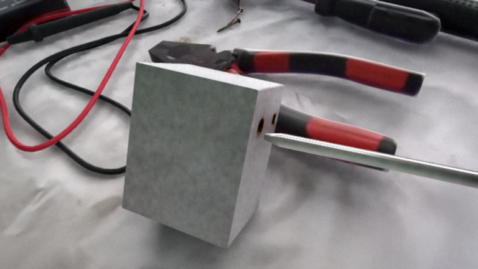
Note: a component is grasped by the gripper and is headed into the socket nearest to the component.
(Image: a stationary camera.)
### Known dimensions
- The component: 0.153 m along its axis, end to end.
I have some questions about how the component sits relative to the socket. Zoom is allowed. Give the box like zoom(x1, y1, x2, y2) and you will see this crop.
zoom(220, 70, 340, 190)
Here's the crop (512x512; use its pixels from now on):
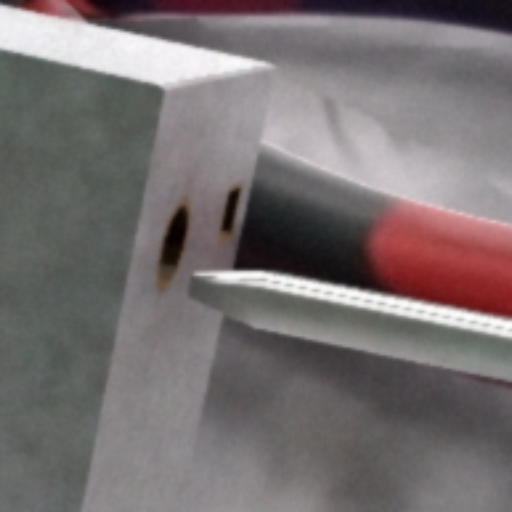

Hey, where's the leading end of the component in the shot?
[193, 285]

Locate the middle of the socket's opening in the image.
[174, 244]

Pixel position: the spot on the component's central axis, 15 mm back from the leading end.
[363, 319]

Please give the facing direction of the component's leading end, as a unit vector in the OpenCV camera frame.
[-0.92, -0.19, 0.35]

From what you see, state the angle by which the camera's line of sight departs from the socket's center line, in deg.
76

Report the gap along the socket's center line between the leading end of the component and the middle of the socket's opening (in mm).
2.7

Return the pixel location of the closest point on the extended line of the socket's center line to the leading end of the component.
[203, 252]

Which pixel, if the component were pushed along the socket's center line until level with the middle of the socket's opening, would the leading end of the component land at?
[164, 277]

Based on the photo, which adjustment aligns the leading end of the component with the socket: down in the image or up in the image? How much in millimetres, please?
3.0 mm up

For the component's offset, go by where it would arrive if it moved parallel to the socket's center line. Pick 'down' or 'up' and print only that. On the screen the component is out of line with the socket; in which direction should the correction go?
up

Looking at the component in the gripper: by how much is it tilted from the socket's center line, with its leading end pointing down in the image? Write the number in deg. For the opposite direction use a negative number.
+4

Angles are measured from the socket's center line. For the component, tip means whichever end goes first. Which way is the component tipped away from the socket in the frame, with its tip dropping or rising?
dropping

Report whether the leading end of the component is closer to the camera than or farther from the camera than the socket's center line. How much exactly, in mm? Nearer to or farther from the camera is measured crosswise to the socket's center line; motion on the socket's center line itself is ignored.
0.4 mm closer

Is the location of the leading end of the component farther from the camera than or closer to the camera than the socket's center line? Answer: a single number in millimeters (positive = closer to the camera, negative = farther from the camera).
+0.4

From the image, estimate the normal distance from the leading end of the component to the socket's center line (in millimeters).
3.0

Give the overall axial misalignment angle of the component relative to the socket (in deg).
5
